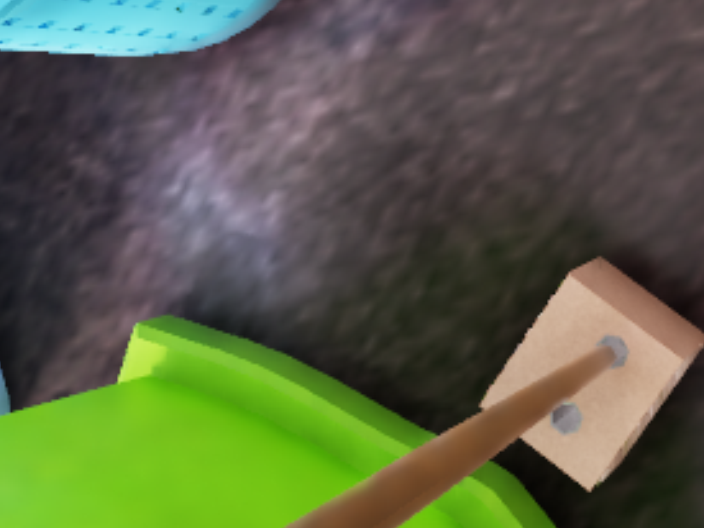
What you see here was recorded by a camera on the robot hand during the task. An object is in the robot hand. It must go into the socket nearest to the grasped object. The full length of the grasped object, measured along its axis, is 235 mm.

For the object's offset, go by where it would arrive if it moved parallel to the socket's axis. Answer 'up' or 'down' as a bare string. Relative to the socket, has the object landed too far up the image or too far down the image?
down
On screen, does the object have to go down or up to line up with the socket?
Up
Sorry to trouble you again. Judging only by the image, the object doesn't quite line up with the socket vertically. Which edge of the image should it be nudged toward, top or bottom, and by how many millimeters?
Top, 0.8 mm
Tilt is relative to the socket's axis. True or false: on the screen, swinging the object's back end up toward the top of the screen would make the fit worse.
True
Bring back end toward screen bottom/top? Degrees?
Toward screen bottom, 3°
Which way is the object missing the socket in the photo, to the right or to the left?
It's missing it to the left.
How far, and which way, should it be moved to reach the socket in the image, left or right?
1.3 mm right
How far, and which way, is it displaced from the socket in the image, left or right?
1.3 mm left
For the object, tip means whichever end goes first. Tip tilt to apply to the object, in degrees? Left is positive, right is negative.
-2°
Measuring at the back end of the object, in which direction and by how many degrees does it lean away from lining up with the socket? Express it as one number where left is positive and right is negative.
-2°
